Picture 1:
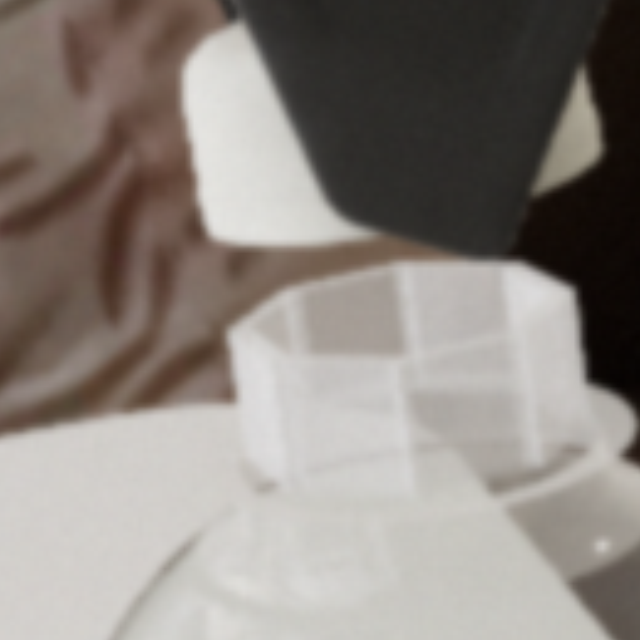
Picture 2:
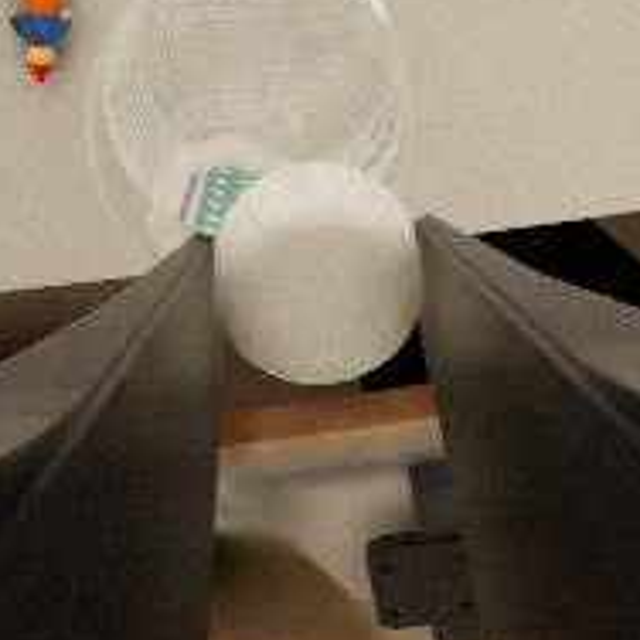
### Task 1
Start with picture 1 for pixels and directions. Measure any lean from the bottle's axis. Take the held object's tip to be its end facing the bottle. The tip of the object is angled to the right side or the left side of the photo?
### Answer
It is angled to the right side.
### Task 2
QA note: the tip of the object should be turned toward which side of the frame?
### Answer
Left
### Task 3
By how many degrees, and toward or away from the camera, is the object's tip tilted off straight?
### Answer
2 degrees, toward the camera.
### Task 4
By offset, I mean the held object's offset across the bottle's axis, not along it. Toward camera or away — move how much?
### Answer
13.2 mm toward the camera.
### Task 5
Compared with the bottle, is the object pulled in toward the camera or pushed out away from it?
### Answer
Pushed out
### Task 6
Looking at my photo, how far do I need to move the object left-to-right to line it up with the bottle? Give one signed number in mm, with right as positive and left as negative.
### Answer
-1.4 mm
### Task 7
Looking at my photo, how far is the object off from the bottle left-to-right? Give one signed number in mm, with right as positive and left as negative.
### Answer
+1.4 mm
